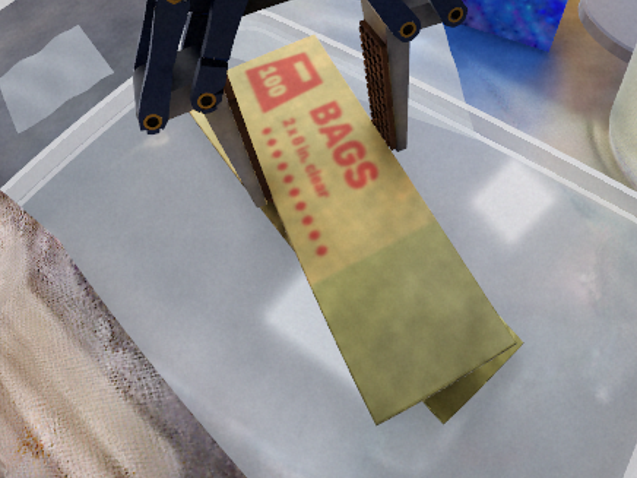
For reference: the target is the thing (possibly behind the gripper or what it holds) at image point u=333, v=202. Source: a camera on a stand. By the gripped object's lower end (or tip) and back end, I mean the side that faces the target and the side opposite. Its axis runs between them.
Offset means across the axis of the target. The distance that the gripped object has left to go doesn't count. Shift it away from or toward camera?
Toward
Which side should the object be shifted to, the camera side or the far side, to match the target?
The camera side, 3 mm.
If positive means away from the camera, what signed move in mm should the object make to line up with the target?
-3 mm
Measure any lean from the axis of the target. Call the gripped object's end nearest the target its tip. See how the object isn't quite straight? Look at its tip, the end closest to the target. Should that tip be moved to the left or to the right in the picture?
Left
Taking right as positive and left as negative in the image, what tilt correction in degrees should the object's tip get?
-8.9°
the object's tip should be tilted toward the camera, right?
no
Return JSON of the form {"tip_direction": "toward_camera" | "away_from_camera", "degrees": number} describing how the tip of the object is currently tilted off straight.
{"tip_direction": "toward_camera", "degrees": 2.9}
